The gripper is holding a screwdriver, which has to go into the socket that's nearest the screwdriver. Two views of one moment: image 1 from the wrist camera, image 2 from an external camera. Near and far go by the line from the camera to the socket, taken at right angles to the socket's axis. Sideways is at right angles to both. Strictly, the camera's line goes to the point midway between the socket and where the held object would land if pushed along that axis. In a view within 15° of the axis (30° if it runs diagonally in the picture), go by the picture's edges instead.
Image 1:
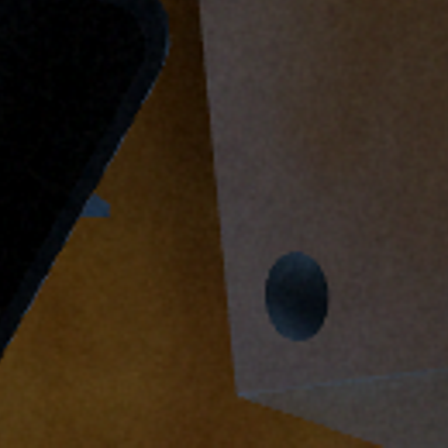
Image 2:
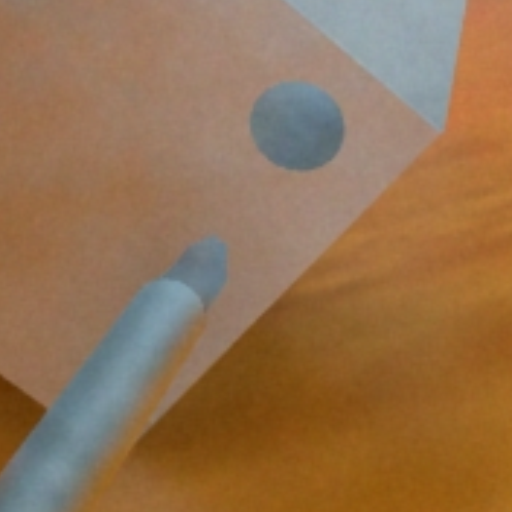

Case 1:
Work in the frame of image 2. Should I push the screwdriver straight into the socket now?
No. Swing the screwdriver's rear end 5° right and 4° away from the camera, pivoting on its leading end. Shift the screwdriver 2.4 mm right. Then guide it straight in.
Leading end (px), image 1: (106,211)
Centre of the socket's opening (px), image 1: (296,296)
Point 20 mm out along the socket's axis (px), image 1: (138,240)
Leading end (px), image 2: (217,243)
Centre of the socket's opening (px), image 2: (297,127)
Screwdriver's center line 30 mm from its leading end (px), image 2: (85,435)
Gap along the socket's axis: 25.6 mm
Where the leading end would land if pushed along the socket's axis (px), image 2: (273,120)
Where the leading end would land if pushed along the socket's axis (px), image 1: (309,283)
